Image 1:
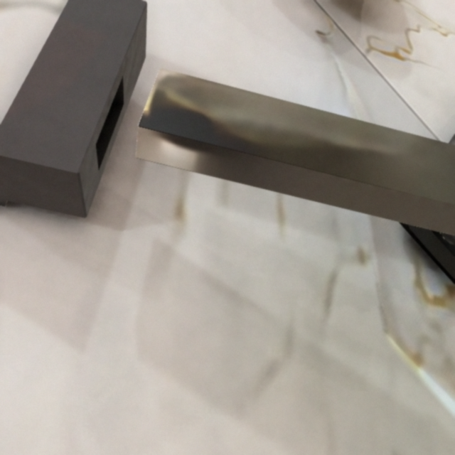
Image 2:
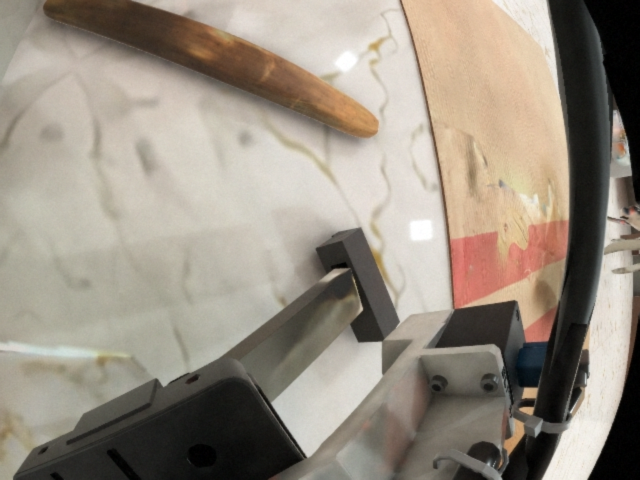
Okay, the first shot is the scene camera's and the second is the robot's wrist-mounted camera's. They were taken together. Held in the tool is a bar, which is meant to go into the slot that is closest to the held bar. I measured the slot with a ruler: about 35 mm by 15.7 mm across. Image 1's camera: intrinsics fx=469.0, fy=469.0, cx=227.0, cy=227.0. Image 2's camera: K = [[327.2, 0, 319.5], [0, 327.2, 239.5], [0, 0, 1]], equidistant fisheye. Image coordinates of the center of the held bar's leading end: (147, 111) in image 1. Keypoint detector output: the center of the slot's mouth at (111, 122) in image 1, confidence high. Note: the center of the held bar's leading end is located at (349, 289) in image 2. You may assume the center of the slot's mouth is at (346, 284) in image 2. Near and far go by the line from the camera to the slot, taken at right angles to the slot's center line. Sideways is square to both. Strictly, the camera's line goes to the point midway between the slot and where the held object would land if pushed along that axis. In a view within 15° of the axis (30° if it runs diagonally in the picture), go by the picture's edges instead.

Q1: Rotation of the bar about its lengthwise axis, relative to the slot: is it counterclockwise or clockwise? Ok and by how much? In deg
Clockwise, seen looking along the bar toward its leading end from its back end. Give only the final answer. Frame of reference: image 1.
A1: clockwise, 9 degrees

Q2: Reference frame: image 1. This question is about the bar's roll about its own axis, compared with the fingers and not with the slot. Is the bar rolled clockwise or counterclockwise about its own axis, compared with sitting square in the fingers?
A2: clockwise

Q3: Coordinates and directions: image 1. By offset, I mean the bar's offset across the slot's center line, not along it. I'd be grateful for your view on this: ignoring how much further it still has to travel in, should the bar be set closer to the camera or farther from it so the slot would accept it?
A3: farther

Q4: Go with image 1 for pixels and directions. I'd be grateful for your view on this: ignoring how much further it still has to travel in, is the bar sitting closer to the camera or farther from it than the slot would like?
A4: closer

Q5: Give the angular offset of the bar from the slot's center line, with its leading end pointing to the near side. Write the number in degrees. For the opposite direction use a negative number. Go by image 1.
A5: 1

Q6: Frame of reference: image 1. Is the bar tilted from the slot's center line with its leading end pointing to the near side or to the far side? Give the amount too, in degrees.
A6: near side, 1 degree

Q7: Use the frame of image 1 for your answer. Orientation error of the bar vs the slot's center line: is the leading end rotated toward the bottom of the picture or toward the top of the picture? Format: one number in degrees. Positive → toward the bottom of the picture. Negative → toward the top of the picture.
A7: 0

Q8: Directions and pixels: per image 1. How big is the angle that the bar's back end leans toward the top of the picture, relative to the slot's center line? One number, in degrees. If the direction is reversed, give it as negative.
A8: 0
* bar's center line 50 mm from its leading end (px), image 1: (282, 145)
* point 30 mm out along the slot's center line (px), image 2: (325, 303)
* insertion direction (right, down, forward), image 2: [0.57, -0.36, 0.74]
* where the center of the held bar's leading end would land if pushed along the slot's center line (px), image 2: (358, 280)
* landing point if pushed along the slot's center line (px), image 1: (108, 101)

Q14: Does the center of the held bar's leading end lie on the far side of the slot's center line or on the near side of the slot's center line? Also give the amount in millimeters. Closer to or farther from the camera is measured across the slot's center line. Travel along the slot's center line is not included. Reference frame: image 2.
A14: near side, 11.4 mm

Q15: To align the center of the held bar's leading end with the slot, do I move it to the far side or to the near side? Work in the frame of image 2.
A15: far side
